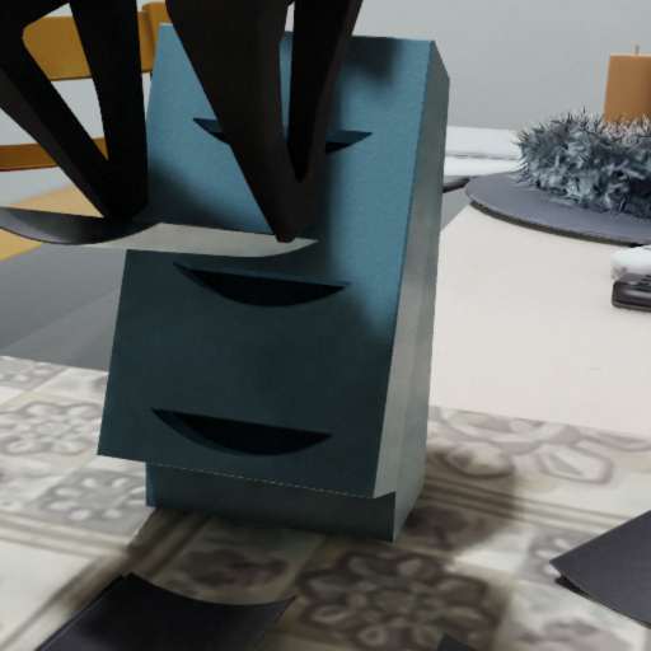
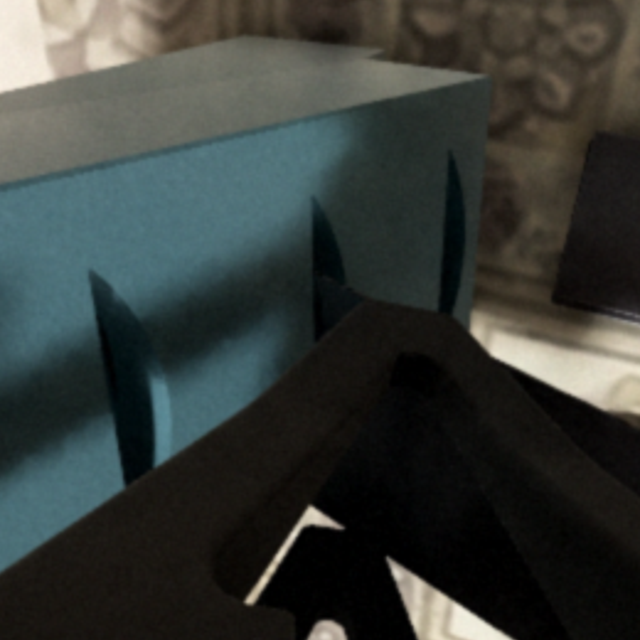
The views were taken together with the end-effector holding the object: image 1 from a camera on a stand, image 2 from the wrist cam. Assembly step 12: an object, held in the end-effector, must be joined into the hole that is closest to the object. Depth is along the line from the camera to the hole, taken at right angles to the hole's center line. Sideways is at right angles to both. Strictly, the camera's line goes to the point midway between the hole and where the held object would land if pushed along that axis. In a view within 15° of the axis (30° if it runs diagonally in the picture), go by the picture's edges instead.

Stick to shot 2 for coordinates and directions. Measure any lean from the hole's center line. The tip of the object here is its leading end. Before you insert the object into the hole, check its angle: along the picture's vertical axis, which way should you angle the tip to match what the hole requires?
Down
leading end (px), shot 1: (235, 243)
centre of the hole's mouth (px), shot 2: (331, 319)
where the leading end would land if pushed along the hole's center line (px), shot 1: (241, 246)
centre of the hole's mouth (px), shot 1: (258, 288)
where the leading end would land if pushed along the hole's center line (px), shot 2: (290, 372)
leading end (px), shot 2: (311, 383)
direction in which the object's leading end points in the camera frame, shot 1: [0.39, -0.02, 0.92]

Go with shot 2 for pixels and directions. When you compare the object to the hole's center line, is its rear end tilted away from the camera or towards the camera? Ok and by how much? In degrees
away, 12°

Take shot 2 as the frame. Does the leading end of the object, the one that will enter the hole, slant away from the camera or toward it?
toward

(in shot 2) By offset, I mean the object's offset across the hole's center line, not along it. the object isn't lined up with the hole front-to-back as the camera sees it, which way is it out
forward, toward the camera

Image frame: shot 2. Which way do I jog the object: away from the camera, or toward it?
away
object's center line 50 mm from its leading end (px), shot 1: (137, 234)
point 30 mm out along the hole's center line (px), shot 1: (225, 275)
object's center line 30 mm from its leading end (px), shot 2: (455, 466)
